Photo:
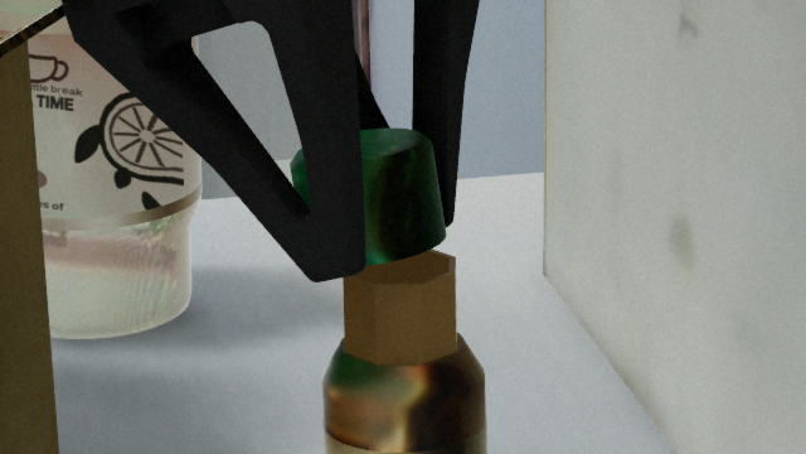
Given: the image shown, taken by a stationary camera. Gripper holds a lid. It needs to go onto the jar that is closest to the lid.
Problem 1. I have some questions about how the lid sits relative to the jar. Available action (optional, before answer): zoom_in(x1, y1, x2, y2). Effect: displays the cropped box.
zoom_in(210, 60, 490, 340)
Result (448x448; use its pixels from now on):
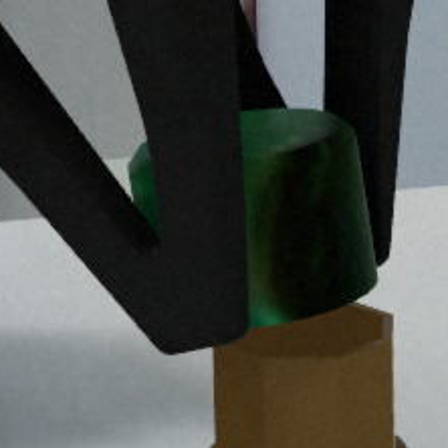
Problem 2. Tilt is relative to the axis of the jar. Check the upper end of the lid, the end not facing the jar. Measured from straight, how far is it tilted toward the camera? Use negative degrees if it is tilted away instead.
-2.8°
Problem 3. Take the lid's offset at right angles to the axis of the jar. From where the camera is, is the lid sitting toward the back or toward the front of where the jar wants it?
front
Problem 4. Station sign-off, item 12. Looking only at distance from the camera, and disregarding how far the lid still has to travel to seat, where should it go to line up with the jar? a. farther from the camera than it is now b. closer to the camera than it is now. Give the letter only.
a
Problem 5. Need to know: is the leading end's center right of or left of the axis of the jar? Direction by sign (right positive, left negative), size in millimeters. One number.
-5
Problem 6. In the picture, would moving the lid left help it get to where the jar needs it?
No
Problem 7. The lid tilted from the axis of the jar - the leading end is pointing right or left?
Right
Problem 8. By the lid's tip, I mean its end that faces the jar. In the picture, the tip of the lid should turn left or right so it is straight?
left
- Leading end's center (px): (265, 293)
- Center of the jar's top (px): (302, 326)
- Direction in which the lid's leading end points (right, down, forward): [0.14, 0.95, 0.27]
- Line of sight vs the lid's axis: 73.9°
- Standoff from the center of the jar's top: 6 mm
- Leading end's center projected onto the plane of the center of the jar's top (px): (266, 335)
